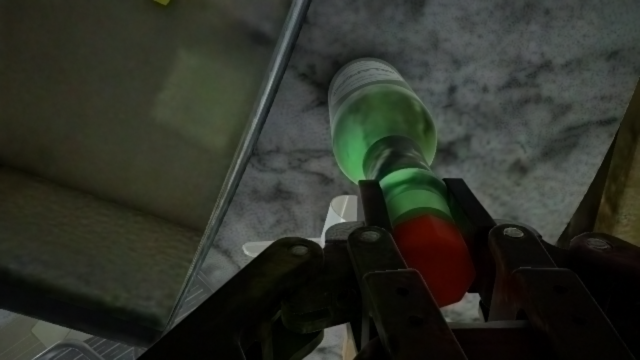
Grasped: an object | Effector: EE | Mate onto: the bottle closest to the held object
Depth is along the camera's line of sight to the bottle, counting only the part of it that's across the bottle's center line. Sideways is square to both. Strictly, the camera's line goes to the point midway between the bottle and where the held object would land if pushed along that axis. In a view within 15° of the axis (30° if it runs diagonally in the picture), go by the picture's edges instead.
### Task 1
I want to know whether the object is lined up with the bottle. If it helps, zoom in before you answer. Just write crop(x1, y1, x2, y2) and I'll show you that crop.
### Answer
crop(340, 170, 490, 320)
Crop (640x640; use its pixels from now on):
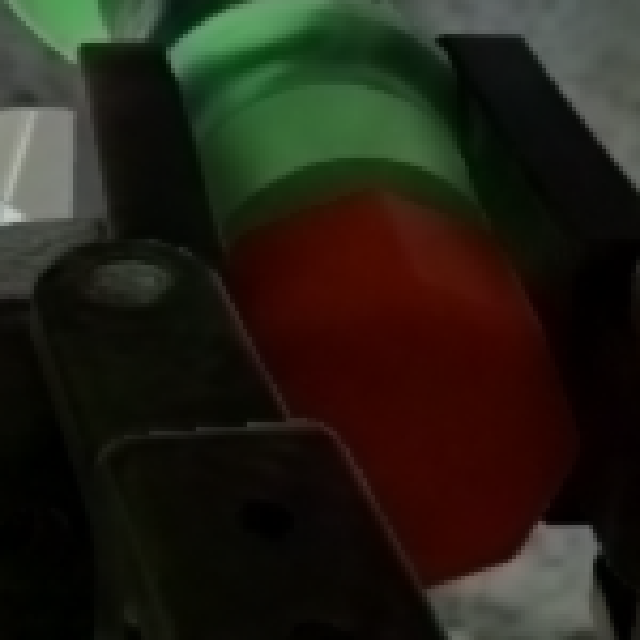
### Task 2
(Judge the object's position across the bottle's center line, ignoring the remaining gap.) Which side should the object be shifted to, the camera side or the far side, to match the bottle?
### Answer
The camera side, 2 mm.
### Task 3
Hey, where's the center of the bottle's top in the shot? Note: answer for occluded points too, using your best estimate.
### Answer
(348, 294)
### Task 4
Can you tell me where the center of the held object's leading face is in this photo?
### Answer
(358, 345)
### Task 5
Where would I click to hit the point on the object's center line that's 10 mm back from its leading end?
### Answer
(389, 427)
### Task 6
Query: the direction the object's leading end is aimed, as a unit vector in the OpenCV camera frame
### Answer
[-0.01, -0.40, 0.92]
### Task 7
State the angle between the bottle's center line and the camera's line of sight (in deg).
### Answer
33
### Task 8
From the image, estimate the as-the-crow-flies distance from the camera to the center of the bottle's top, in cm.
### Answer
15.0 cm
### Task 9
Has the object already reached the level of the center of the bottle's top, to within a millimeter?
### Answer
no
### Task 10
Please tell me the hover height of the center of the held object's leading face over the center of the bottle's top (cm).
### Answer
0.3
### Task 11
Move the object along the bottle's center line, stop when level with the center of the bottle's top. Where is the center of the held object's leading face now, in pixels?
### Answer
(350, 324)
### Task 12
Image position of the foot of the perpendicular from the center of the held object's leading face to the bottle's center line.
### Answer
(356, 315)
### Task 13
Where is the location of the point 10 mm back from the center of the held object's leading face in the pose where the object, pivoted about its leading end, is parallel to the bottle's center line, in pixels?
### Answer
(389, 428)
